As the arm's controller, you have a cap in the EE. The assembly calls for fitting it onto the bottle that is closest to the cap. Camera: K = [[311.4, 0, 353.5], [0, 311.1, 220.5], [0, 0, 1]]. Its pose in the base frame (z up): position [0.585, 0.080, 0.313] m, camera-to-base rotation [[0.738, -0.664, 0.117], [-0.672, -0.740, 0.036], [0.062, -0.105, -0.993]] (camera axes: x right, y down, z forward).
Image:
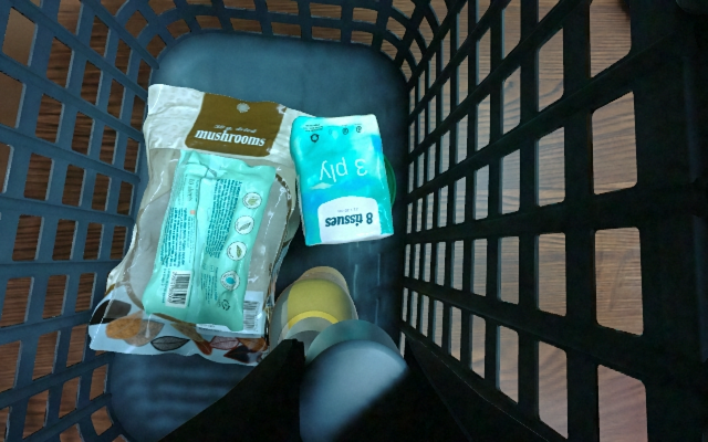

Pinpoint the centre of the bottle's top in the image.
[308, 366]
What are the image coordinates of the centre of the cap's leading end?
[353, 369]
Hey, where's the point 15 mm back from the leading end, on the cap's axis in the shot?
[355, 388]
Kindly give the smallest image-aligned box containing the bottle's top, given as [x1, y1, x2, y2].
[273, 330, 343, 402]
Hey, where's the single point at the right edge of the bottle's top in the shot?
[343, 366]
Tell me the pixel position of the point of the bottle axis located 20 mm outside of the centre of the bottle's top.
[303, 388]
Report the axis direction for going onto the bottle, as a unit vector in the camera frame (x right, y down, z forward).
[-0.06, 0.10, 0.99]
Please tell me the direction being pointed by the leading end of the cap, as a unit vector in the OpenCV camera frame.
[-0.05, 0.12, 0.99]
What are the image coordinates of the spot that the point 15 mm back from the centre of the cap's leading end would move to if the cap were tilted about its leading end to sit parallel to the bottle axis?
[356, 389]
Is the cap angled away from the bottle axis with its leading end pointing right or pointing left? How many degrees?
0.8° right
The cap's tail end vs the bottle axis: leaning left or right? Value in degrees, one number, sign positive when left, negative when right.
0.8
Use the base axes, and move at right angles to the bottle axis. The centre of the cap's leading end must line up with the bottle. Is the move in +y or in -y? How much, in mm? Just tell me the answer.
7.0 mm +y
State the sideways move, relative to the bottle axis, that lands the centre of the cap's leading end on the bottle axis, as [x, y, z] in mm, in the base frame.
[-15.0, 7.0, 0.0]
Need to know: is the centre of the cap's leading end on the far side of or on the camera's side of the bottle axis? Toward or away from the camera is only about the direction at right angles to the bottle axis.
Camera's side
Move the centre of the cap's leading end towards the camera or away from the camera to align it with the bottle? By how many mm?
5.6 mm away
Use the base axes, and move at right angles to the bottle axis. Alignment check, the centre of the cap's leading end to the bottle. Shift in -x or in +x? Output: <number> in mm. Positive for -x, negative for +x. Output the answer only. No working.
15.0
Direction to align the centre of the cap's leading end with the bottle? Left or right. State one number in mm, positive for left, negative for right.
15.6
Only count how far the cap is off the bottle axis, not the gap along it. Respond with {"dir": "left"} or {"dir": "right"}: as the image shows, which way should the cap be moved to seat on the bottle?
{"dir": "left"}
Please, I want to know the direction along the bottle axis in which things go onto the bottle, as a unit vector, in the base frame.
[0.00, 0.00, -1.00]
